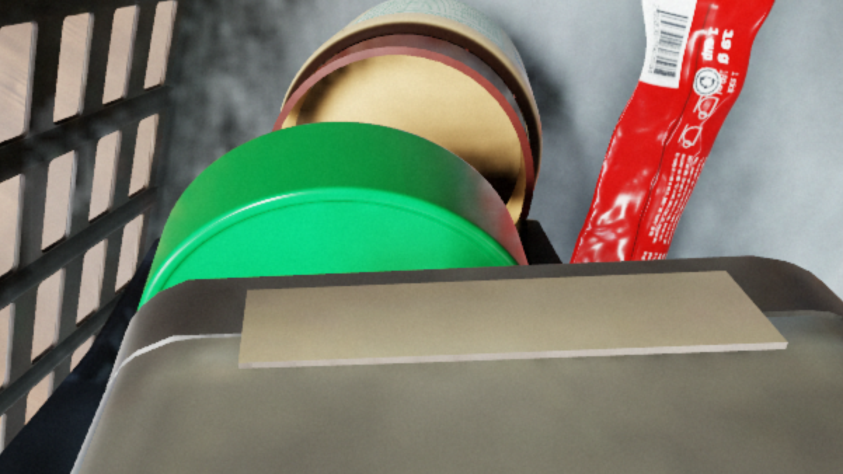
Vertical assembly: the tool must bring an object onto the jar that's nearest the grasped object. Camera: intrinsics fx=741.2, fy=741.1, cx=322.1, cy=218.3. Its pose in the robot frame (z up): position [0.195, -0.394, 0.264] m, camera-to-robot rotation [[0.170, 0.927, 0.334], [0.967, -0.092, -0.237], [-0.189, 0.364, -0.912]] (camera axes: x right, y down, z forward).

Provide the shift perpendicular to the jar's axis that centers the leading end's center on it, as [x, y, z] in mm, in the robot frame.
[-7.1, 7.6, 0.0]

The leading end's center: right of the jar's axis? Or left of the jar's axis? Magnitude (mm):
4 mm left

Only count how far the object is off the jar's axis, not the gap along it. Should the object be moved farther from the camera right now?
No

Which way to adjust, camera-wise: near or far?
Near.

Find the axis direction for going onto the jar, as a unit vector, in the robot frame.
[0.00, 0.00, -1.00]

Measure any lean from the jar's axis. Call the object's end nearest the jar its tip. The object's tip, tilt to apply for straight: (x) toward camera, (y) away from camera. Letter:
y

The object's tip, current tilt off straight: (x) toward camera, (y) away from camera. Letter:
x

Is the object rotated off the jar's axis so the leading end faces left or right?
left

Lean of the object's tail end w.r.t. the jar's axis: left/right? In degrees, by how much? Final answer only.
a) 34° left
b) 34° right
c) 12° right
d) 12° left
c

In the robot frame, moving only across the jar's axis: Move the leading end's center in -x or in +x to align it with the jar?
-x

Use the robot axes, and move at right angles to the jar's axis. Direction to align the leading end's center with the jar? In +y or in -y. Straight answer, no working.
+y

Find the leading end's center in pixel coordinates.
(339, 287)

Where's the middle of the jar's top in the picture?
(394, 182)

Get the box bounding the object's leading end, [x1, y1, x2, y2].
[157, 121, 522, 415]

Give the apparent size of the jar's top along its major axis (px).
272

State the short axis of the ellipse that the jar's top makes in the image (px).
252

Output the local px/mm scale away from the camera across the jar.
4.3

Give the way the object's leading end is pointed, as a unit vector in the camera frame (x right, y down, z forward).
[0.02, -0.53, 0.85]

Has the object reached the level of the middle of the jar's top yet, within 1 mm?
no

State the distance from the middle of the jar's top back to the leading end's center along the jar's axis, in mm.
36

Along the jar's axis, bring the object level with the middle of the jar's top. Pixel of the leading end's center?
(365, 216)

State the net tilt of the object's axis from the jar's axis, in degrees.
14
